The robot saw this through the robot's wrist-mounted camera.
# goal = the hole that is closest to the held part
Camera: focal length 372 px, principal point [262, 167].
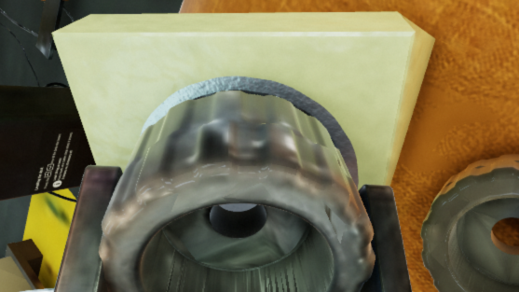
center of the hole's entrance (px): [245, 182]
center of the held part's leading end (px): [237, 191]
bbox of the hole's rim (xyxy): [147, 89, 345, 251]
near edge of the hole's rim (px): [266, 93]
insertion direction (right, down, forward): [0.10, -0.56, 0.82]
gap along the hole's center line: 15.1 mm
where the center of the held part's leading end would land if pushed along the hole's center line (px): [245, 161]
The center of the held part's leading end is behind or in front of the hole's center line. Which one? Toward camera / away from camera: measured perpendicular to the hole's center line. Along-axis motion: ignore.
in front
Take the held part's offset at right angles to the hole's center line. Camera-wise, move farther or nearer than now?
Farther
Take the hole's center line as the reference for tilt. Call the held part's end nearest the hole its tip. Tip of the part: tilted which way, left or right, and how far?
9° to the left
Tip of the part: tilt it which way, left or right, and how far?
9° to the right
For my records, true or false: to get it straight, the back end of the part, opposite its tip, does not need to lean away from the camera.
False
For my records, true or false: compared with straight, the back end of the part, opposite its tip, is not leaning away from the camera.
True
